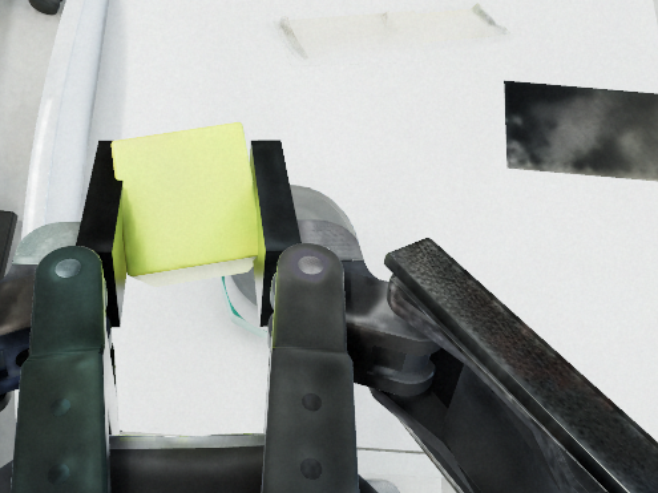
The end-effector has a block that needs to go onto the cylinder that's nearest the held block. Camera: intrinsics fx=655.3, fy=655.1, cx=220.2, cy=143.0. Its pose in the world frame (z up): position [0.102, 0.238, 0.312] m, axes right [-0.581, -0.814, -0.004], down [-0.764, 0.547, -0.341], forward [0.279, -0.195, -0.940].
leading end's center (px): (193, 230)
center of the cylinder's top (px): (291, 252)
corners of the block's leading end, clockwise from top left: (139, 190), (233, 175), (249, 271), (152, 287)
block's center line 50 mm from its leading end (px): (188, 204)
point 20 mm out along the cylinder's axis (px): (298, 239)
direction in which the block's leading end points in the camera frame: [-0.01, 0.25, 0.97]
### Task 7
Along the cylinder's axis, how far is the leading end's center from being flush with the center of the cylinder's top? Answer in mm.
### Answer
Hard to tell when looking along the axis: probably 0 to 22 mm. A look from the side would settle it.
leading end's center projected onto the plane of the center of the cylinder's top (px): (195, 241)
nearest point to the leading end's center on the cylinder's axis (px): (296, 242)
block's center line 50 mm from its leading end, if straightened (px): (184, 183)
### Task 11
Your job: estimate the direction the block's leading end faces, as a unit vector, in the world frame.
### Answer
[0.09, -0.04, -1.00]
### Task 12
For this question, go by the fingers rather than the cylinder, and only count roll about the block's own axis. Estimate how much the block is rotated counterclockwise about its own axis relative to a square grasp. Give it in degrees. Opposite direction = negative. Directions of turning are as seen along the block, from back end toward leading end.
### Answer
8
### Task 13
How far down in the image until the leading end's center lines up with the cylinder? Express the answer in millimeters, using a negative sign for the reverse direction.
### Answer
3.6
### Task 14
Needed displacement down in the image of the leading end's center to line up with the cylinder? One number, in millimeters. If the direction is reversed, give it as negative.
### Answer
3.6
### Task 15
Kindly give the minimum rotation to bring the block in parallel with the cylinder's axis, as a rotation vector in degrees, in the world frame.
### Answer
[2, 5, 0]
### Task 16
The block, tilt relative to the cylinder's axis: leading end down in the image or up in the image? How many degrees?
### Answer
up, 5°
